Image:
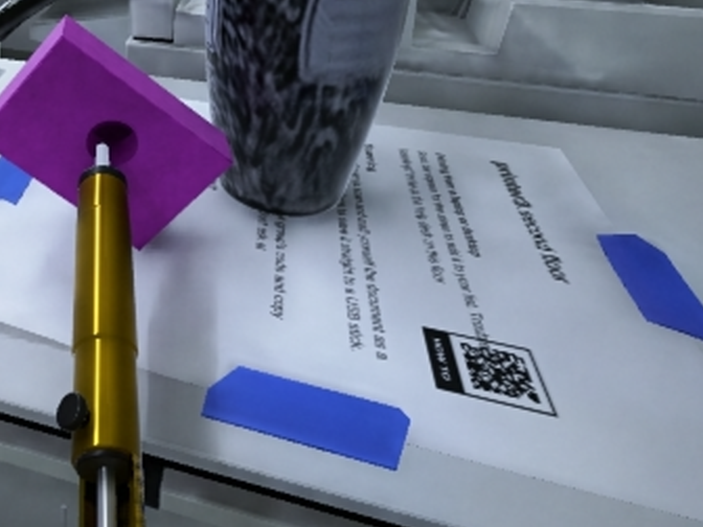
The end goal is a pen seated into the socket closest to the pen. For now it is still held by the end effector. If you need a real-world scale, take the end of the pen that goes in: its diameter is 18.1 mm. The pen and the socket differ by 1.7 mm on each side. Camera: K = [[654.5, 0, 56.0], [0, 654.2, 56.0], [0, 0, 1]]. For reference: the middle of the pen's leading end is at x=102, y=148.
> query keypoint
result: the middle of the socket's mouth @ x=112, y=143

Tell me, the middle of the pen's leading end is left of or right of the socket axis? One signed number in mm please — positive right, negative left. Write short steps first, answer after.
Leading end at x=102, y=148, socket at x=112, y=143
Gap along the axis ≈ 3.1 mm
Pushed straight in, it lands at x=102, y=144
Its miss has a component of 9.7 px left
Scale that way ≈ 2.43 px/mm
Offset = 9.7 / 2.43 = 4.0 mm
Final answer: -4.0

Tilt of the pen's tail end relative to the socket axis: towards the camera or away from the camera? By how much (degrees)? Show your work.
If it were straight, the pen would be seen about 31° from end-on
It's seen about 41° from end-on
Its tail end leans 41 - 31 = 10° away from the camera, so its leading end points towards the camera
Final answer: Away, 10°

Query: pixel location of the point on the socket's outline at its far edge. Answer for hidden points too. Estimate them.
x=111, y=165

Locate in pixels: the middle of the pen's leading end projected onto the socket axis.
x=112, y=147
